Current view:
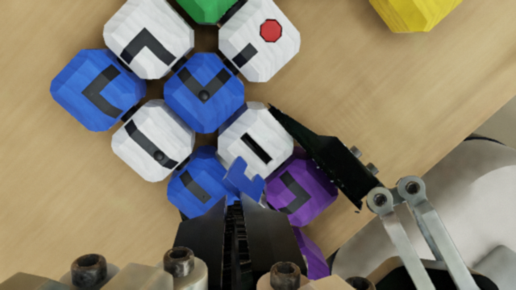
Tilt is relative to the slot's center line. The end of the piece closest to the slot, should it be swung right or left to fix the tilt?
It should be swung left.
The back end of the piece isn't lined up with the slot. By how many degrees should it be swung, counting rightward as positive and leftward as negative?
+16°
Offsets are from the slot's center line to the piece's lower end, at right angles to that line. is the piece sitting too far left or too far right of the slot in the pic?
too far left
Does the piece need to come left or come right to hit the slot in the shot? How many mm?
Right, 4.0 mm
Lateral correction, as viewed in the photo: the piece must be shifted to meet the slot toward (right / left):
Right
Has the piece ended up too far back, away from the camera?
Yes
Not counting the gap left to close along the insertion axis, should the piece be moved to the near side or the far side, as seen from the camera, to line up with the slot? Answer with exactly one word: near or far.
near
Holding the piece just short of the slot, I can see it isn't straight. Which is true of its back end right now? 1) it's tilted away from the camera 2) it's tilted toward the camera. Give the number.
1
